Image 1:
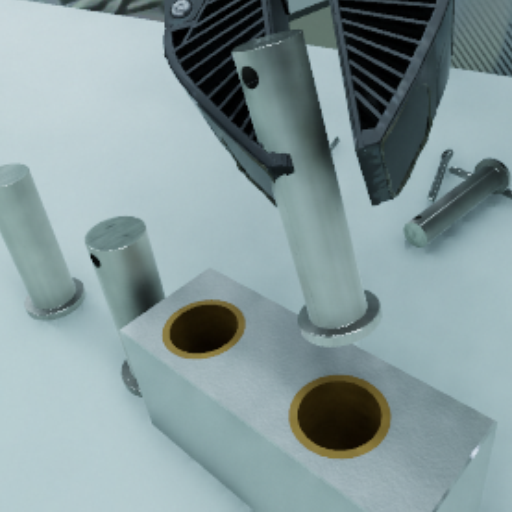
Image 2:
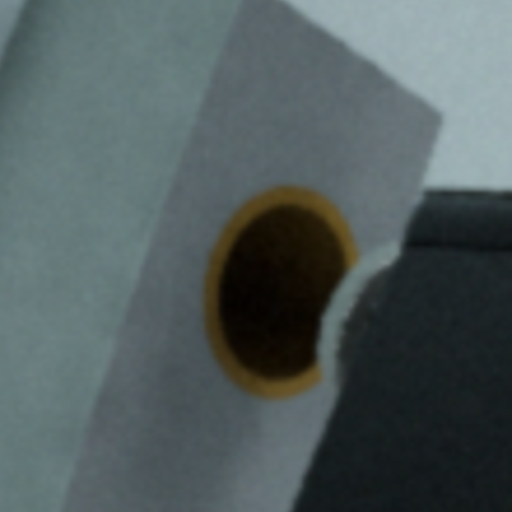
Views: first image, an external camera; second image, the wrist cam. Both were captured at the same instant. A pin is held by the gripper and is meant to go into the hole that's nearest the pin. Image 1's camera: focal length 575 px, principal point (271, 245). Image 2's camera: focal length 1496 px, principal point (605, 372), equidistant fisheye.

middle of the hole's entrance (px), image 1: (339, 413)
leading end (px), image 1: (340, 320)
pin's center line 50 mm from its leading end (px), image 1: (285, 112)
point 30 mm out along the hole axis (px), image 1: (335, 325)
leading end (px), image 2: (391, 328)
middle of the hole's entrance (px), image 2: (285, 293)
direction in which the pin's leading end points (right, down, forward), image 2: [-0.73, -0.35, 0.59]
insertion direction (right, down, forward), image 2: [-0.81, -0.13, 0.57]
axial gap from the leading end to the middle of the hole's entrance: 24.3 mm
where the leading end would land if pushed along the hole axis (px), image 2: (236, 303)
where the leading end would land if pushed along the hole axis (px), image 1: (343, 389)
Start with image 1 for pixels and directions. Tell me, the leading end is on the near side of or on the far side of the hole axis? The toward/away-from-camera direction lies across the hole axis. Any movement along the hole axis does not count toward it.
far side
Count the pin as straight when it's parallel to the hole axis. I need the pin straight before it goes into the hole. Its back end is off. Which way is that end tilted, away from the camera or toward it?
Away from the camera.
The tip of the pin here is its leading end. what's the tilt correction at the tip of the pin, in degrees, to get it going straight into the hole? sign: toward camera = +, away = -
-8°
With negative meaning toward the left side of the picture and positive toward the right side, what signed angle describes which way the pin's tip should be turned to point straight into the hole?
-10°
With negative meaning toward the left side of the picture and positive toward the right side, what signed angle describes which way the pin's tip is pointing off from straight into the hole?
+10°
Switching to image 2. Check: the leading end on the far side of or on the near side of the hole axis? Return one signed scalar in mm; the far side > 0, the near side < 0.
-7.2
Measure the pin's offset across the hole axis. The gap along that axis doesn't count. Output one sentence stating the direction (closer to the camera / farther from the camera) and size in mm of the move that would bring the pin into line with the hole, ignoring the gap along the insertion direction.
Move it 7.2 mm farther from the camera.
